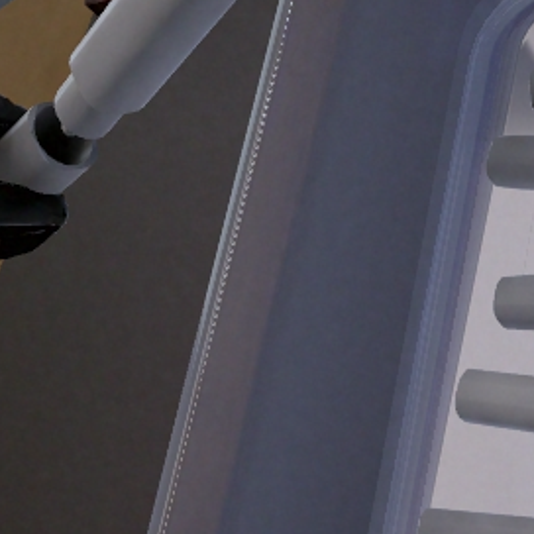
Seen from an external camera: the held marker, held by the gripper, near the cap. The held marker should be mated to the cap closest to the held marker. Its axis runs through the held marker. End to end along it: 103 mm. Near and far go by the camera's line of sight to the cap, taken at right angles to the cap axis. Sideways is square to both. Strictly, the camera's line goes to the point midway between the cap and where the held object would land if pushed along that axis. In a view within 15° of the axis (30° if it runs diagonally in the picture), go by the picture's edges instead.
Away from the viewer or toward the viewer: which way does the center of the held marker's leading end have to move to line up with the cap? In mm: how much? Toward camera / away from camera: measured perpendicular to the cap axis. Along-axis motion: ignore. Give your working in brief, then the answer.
Leading end at [67, 131], cap at [63, 135]
Gap along the axis ≈ 0.8 mm
Pushed straight in, it lands at [64, 134]
Its miss has a component of 1.7 px away from the viewer
Scale that way ≈ 4.42 px/mm
Offset = 1.7 / 4.42 = 0.4 mm
=> Toward, 0.4 mm
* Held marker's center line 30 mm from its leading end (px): [152, 25]
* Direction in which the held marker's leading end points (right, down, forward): [-0.47, 0.40, 0.79]
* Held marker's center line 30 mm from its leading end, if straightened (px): [168, 36]
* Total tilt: 6°
